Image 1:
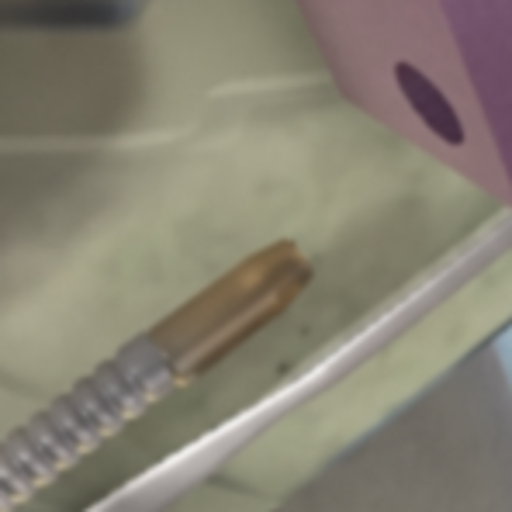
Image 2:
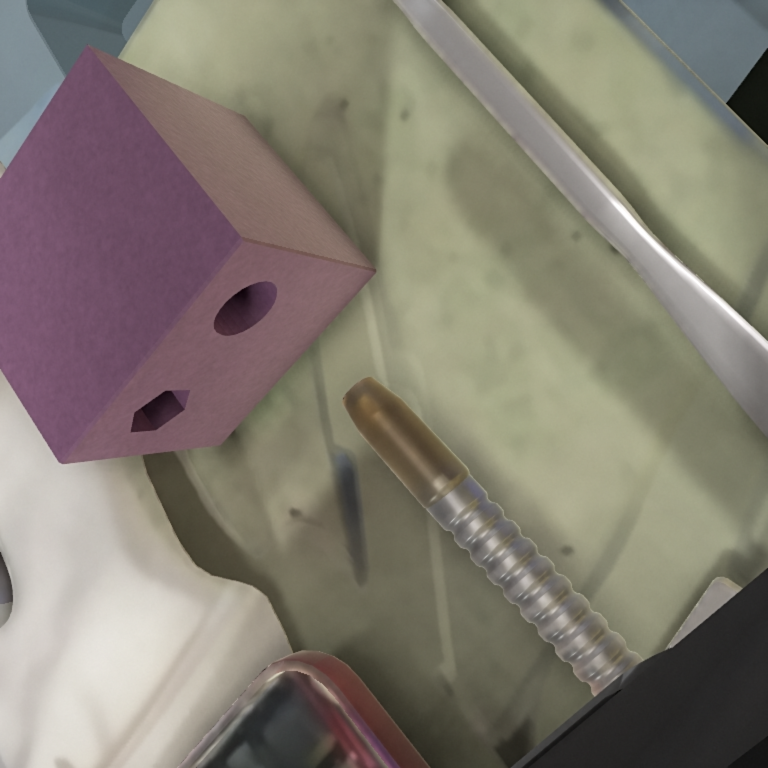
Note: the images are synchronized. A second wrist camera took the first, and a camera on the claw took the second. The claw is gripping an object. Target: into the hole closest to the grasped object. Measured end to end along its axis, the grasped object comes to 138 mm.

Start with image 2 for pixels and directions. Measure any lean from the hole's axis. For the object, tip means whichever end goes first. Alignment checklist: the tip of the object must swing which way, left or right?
right
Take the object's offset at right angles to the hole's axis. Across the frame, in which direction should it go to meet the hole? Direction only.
left
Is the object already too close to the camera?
Yes
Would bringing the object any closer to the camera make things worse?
Yes
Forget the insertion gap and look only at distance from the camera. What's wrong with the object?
Too close to the camera.
